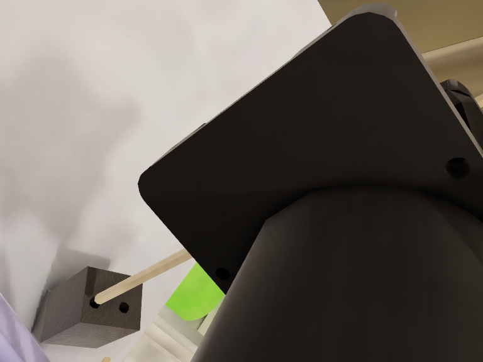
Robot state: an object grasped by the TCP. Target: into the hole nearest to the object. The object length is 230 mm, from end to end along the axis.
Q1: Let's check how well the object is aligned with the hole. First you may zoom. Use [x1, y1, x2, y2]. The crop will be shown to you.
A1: [40, 262, 140, 362]
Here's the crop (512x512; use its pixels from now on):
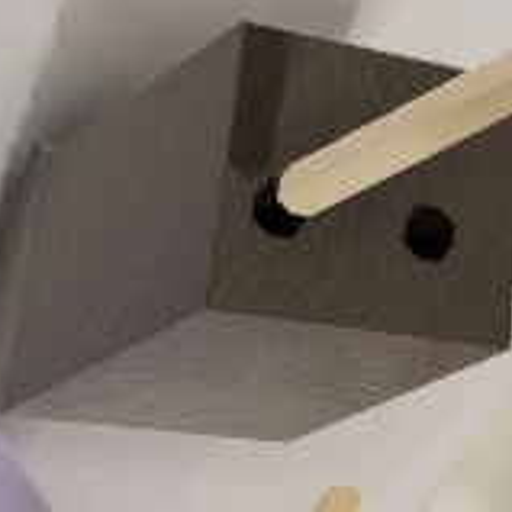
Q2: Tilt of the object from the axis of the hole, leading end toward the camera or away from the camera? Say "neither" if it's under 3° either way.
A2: toward
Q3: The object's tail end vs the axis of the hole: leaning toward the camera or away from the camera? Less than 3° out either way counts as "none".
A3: away
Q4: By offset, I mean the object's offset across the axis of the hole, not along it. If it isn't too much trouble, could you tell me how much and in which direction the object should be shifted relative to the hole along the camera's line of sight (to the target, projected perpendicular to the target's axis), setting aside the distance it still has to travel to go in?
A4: 5.2 mm away from the camera
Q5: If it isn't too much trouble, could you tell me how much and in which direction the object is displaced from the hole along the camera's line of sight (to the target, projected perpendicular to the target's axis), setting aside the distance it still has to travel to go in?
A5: 5.2 mm toward the camera
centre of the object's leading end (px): (296, 193)
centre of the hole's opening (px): (280, 208)
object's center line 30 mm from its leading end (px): (446, 114)
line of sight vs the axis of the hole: 30°
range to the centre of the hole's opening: 29.3 cm
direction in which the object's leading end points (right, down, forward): [-0.73, 0.44, 0.52]
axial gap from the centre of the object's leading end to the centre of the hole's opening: 13.1 mm
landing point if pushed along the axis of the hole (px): (243, 222)
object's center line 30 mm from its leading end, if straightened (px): (429, 119)
